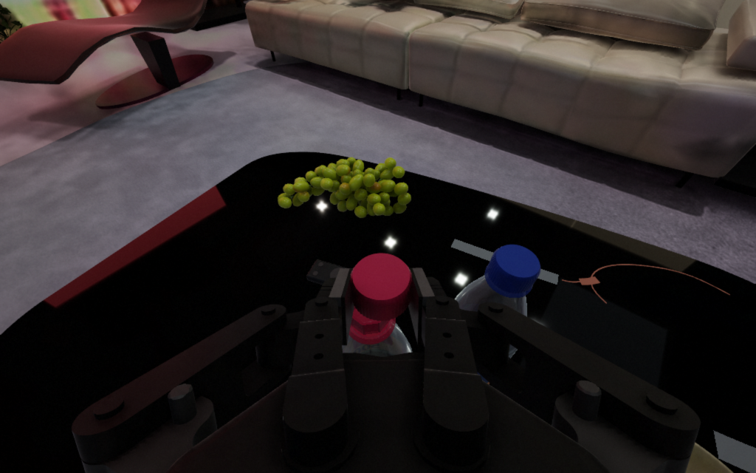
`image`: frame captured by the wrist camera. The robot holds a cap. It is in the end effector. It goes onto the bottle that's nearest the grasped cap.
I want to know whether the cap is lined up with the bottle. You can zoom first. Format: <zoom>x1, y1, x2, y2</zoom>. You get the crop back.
<zoom>350, 270, 460, 380</zoom>
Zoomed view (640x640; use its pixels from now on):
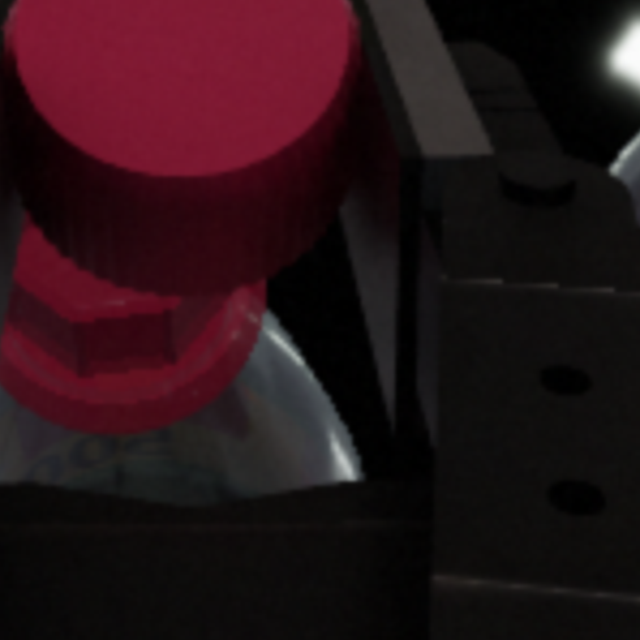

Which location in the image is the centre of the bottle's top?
(109, 207)

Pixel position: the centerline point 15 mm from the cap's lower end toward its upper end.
(181, 38)

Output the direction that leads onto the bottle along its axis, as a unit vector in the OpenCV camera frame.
[0.02, 0.67, 0.74]

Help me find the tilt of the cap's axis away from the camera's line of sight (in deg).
33 degrees

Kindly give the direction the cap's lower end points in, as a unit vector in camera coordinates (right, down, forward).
[0.01, 0.69, 0.73]

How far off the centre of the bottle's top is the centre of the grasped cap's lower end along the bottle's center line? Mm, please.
22.7 mm

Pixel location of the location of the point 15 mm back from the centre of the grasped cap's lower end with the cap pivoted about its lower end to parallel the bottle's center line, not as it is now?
(179, 41)

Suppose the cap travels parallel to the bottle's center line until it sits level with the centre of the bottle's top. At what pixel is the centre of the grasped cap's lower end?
(185, 262)

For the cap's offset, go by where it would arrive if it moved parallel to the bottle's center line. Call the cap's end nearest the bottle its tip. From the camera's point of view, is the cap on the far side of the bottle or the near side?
The near side

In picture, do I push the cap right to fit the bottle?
No
